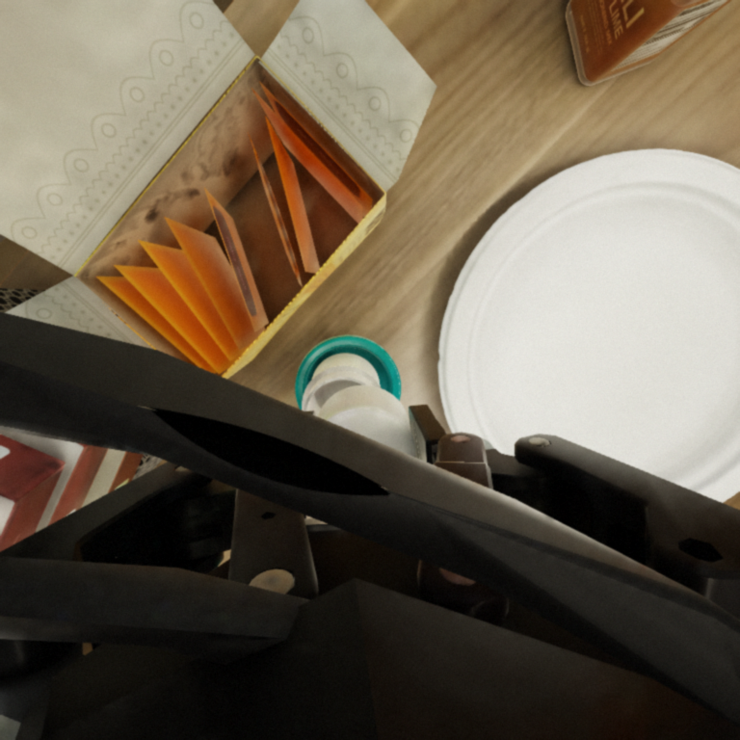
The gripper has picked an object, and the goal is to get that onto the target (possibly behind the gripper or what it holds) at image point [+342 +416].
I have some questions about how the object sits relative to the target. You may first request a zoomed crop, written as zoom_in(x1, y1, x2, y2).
zoom_in(260, 320, 490, 550)
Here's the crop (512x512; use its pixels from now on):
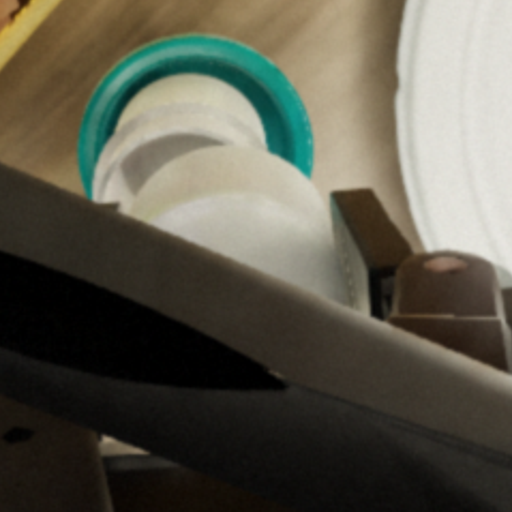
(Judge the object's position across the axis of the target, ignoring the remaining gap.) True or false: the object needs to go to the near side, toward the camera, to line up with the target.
True
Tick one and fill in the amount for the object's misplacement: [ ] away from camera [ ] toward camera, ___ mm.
Away from camera, 1.1 mm
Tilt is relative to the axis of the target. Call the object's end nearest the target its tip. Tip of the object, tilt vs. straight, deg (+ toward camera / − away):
7°
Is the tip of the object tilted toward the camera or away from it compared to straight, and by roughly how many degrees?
Toward the camera, 7°
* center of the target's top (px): (183, 213)
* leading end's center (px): (227, 241)
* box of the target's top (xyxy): [95, 127, 272, 297]
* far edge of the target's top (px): (179, 298)
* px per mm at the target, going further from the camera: 5.7
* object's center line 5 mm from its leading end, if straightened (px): (228, 252)
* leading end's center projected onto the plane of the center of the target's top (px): (227, 222)
